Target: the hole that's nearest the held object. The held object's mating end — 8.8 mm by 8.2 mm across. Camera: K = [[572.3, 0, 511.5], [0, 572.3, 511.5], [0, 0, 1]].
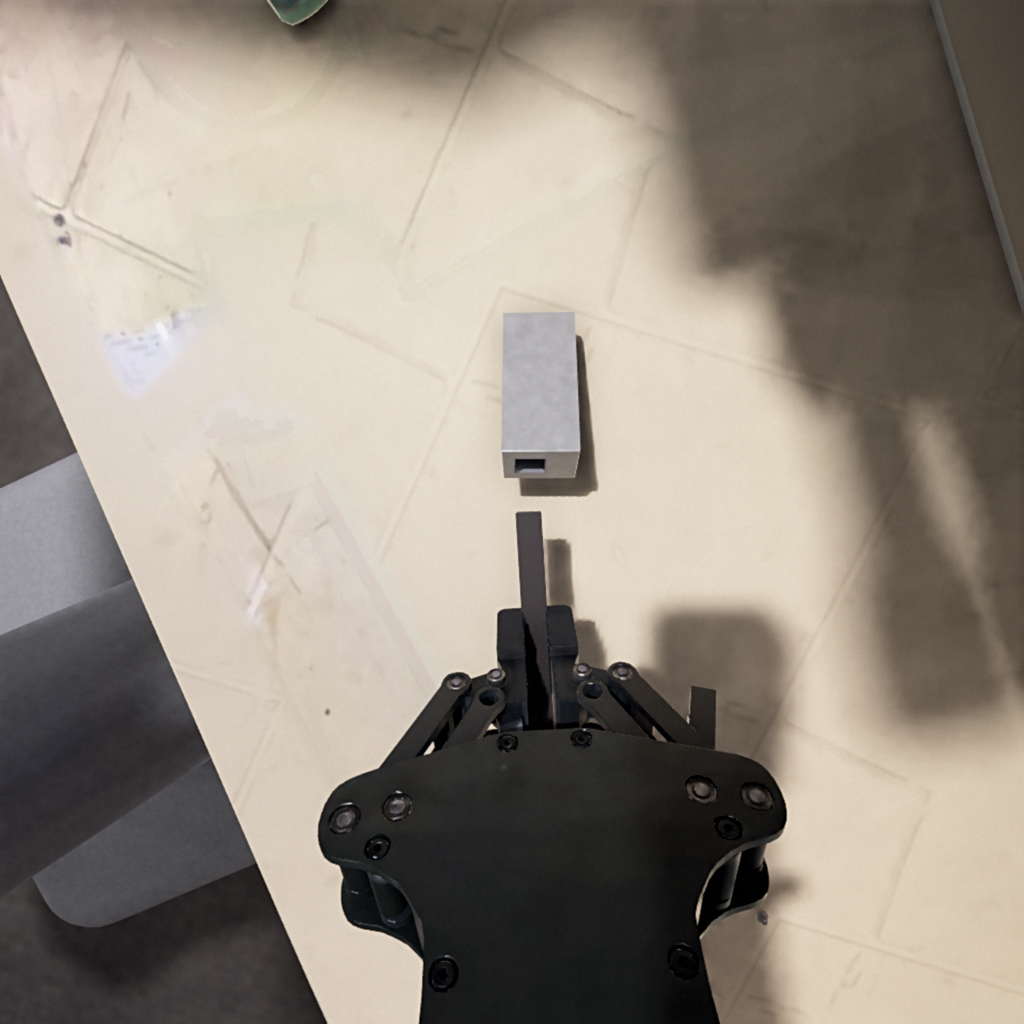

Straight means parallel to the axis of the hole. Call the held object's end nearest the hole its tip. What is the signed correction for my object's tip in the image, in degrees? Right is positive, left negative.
2°
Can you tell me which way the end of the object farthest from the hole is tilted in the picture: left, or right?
Right
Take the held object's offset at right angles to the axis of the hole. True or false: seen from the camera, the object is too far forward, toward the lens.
True
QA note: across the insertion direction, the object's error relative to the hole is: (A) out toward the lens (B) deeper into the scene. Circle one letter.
A
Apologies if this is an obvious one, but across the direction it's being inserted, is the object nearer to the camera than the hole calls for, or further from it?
nearer
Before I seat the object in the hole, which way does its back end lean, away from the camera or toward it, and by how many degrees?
Away from the camera, by 23 degrees.
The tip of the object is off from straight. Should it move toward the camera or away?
away
